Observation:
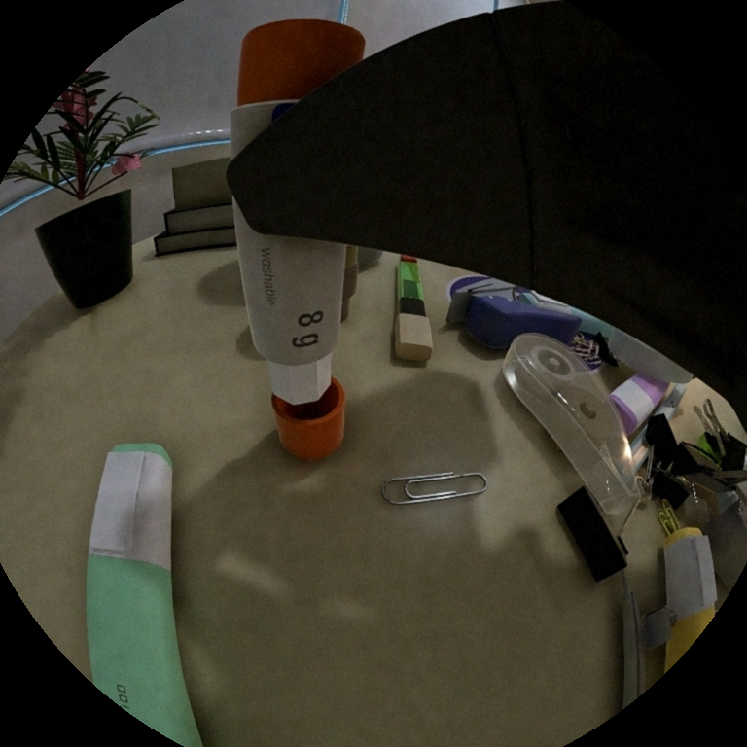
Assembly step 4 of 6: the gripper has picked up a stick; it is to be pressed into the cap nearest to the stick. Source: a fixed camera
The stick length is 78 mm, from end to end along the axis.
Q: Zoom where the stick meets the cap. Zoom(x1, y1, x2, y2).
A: zoom(170, 170, 450, 450)
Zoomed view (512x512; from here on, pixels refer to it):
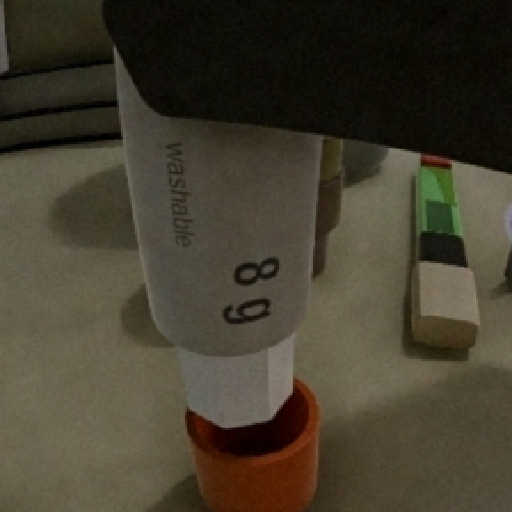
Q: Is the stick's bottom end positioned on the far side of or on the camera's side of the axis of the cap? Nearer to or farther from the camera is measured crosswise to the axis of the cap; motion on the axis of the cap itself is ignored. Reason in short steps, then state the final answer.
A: Bottom at [237, 383], cap at [251, 411]
Gap along the axis ≈ 5.7 mm
Pushed straight in, it lands at [240, 409]
Its miss has a component of 2.8 px away from the camera
Scale that way ≈ 4.57 px/mm
Offset = 2.8 / 4.57 = 0.6 mm
Answer: far side
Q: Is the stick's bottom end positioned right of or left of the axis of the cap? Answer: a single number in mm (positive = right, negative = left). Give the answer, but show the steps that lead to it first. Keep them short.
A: Bottom at [237, 383], cap at [251, 411]
Gap along the axis ≈ 5.7 mm
Pushed straight in, it lands at [240, 409]
Its miss has a component of 11.4 px left
Scale that way ≈ 6.3 px/mm
Offset = 11.4 / 6.3 = 1.8 mm
Answer: -1.8
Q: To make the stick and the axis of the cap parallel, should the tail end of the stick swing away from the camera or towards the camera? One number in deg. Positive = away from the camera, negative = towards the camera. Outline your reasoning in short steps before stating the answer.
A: If it were straight, the stick would be seen about 47° from end-on
It's seen about 41° from end-on
Its tail end leans 47 - 41 = 6° towards the camera, so its bottom points away from the camera
Answer: 6
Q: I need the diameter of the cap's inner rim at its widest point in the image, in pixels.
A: 116
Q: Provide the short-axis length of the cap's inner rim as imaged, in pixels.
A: 85
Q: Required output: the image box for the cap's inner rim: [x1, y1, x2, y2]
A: [194, 372, 309, 457]
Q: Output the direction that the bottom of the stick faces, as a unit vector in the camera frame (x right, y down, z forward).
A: [-0.13, 0.66, 0.74]
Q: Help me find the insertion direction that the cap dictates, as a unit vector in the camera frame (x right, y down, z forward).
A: [-0.10, 0.74, 0.66]
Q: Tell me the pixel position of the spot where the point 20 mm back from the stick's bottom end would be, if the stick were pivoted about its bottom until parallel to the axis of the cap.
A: [229, 268]
